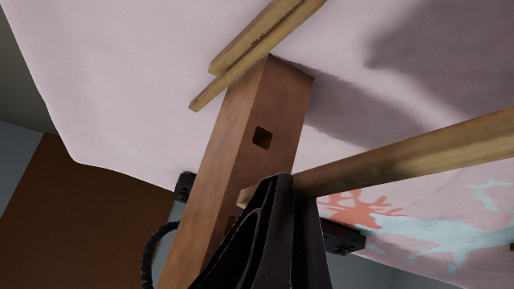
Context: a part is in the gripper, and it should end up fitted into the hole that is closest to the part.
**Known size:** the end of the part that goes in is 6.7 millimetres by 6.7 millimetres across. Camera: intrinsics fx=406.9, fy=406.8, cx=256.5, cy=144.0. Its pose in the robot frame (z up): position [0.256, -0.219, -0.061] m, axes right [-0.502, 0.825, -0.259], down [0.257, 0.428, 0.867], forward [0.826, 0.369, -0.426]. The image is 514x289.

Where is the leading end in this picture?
(244, 200)
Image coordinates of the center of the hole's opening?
(235, 229)
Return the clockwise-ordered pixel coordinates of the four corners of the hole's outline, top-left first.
(229, 214), (248, 222), (242, 244), (223, 236)
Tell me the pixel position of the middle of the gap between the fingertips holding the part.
(288, 183)
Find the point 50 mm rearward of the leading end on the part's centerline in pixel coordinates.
(331, 178)
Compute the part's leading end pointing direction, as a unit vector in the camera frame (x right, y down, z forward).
[-0.50, 0.24, 0.83]
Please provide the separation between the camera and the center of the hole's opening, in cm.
17.2 cm
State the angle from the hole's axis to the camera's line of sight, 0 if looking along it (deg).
28°
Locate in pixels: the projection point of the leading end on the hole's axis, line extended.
(257, 225)
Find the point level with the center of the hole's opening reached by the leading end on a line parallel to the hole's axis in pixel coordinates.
(224, 206)
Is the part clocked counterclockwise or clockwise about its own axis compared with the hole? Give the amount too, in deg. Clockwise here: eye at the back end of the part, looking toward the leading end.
Clockwise, 3°
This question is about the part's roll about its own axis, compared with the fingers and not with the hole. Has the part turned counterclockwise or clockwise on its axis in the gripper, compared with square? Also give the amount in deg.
Clockwise, 2°
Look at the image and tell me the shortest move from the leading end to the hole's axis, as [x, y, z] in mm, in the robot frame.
[0.0, 7.8, 6.8]
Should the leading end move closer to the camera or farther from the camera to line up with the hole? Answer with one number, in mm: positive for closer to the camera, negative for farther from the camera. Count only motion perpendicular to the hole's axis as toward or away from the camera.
-2.9
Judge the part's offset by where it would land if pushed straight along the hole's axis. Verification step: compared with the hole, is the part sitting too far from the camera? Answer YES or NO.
NO
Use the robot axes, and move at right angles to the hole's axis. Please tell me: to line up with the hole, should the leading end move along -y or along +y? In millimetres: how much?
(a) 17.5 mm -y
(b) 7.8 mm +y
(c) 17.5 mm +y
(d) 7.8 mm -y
b
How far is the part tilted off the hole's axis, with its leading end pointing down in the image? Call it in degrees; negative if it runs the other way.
-1
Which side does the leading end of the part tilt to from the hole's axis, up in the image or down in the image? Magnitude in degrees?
Up, 1°
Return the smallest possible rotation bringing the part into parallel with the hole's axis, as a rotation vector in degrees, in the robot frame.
[0, -1, 0]
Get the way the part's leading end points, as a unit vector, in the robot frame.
[1.00, -0.01, -0.02]
